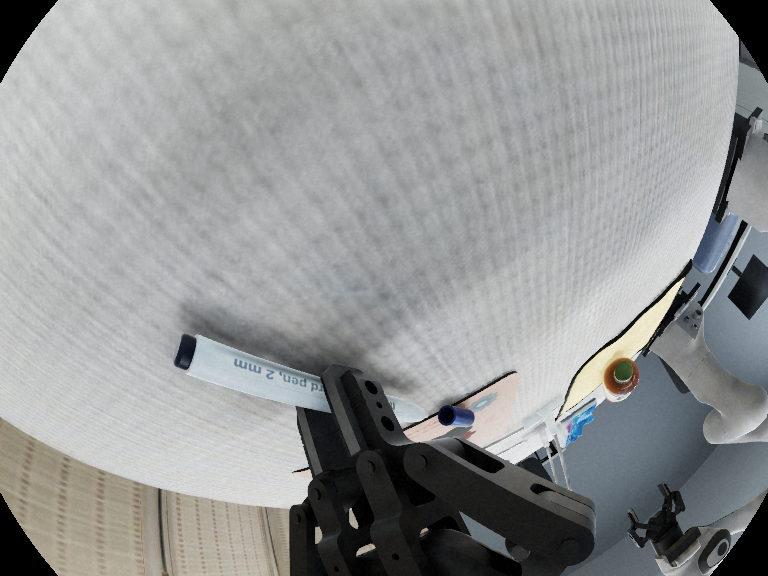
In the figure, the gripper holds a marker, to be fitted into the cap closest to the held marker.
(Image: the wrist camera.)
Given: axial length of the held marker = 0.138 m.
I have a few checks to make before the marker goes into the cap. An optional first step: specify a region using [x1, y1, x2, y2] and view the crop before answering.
[390, 360, 510, 480]
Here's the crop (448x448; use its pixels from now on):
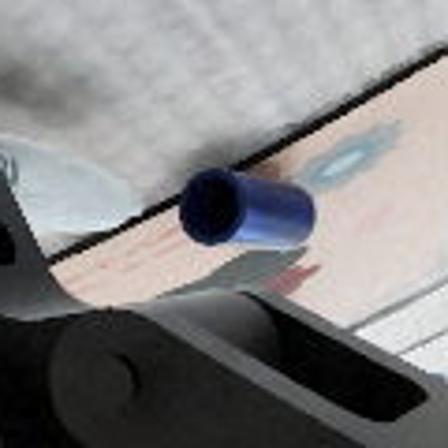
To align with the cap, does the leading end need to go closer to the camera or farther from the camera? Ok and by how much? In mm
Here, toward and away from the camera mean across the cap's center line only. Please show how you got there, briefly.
Leading end at x=136, y=206, cap at x=211, y=206
Gap along the axis ≈ 32.2 mm
Pushed straight in, it lands at x=235, y=220
Its miss has a component of 26.4 px closer to the camera
Scale that way ≈ 4.69 px/mm
Offset = 26.4 / 4.69 = 5.6 mm
=> 5.6 mm farther
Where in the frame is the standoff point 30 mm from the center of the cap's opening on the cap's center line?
x=118, y=191
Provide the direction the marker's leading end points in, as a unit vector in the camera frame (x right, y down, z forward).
[0.66, 0.41, 0.63]
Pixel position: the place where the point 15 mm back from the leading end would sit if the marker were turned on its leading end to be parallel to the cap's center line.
x=79, y=198
